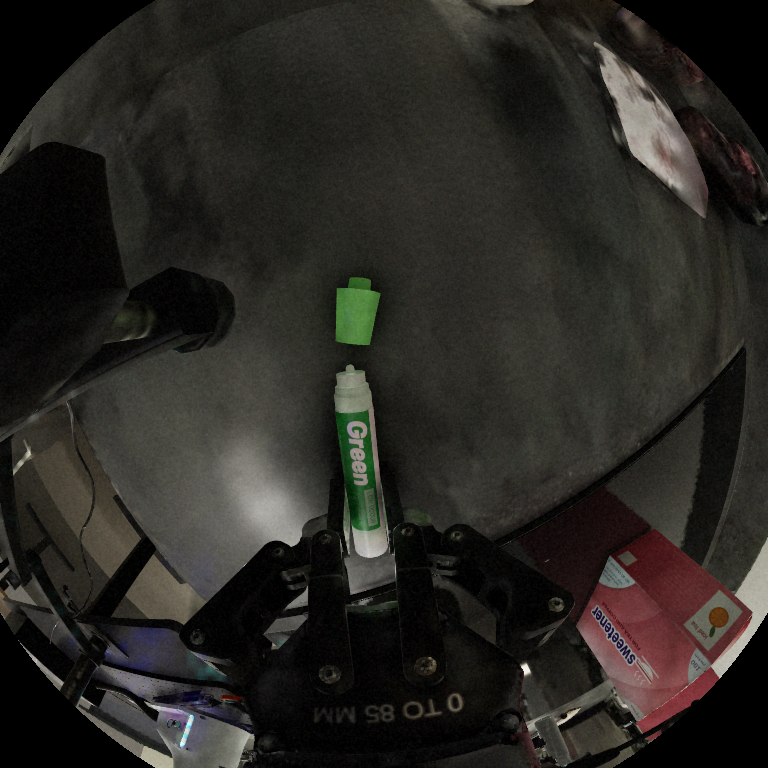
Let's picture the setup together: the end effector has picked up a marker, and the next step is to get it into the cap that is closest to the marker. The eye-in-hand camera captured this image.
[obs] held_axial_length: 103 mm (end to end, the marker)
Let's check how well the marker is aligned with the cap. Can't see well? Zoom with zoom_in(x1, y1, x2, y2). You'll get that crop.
zoom_in(270, 300, 430, 460)
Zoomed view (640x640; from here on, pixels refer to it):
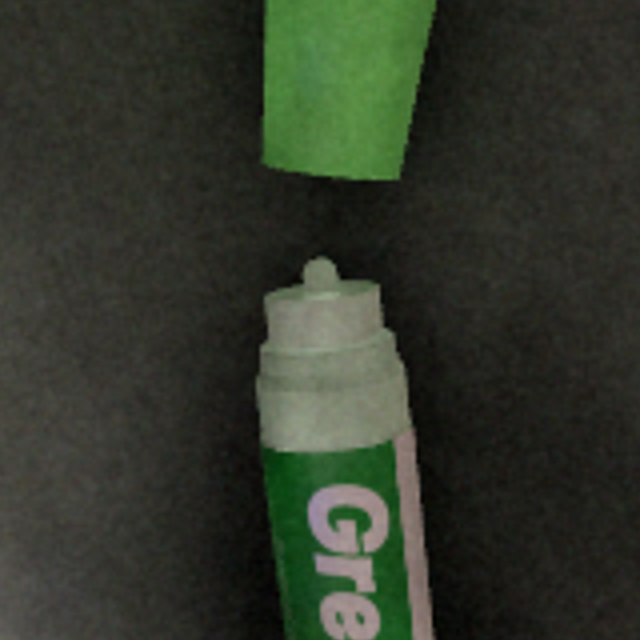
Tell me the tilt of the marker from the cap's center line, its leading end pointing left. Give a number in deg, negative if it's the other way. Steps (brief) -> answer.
Leading end at (318, 257)
30 mm back along its center line: (345, 513)
If it were straight, that would be at (293, 509)
The difference has a component of 51.5 px right
At about 8.54 px/mm, that's 51.5 / 8.54 = 6.0 mm
Its back end leans asin(6.0 / 30) = 12° that way, so its leading end points left
So: 12
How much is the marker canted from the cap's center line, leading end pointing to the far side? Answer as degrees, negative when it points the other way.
2
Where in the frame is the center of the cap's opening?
(330, 169)
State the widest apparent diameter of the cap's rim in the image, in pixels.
126
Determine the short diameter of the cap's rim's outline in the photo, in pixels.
11
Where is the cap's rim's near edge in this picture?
(330, 175)
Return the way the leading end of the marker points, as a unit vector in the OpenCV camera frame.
[-0.08, -0.98, -0.19]
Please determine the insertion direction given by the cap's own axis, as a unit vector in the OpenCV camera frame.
[0.12, -0.97, -0.21]
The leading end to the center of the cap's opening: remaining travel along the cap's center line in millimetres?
10.0 mm
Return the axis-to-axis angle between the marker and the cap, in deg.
12
